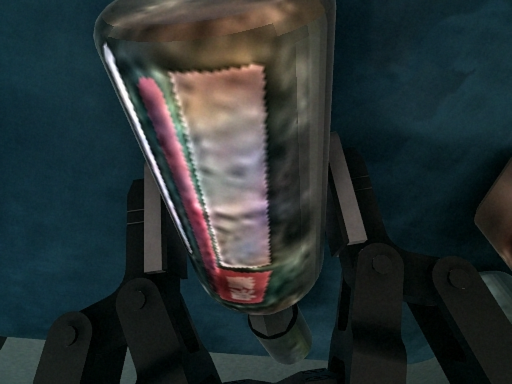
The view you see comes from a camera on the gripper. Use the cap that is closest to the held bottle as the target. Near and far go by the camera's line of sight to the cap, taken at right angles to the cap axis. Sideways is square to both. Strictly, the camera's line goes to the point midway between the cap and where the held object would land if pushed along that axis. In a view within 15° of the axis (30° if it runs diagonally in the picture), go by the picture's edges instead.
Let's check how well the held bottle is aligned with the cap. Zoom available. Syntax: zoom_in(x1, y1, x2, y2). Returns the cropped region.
zoom_in(190, 204, 370, 384)
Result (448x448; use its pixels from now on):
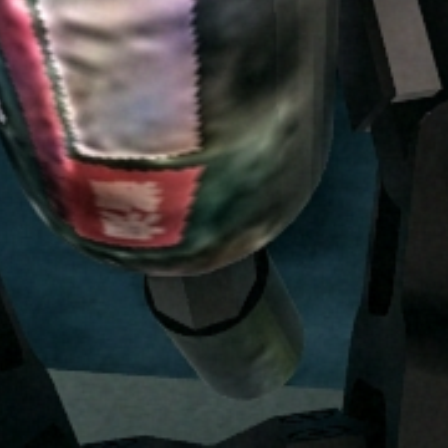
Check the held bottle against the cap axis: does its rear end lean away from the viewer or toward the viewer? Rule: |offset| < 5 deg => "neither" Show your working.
Leading end at (200,273)
50 mm back along its center line: (174,131)
If it were straight, that would be at (106,126)
The difference has a component of 35.7 px toward the viewer
At about 4.57 px/mm, that's 35.7 / 4.57 = 7.8 mm
Its rear end leans asin(7.8 / 50) = 9° that way, so its leading end points away from the viewer
Answer: toward
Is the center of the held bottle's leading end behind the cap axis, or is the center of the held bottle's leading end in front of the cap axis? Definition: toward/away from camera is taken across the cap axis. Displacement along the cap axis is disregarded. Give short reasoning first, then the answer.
Leading end at (200,273), cap at (204,271)
Gap along the axis ≈ 5.5 mm
Pushed straight in, it lands at (208,286)
Its miss has a component of 14.7 px toward the viewer
Scale that way ≈ 4.3 px/mm
Offset = 14.7 / 4.3 = 3.4 mm
Answer: in front
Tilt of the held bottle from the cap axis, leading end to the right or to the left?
left
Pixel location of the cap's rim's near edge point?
(233,316)
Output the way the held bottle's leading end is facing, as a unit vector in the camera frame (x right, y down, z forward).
[0.11, 0.71, 0.69]
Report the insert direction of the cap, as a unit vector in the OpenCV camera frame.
[0.34, 0.71, 0.61]
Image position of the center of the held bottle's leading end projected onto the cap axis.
(196,258)
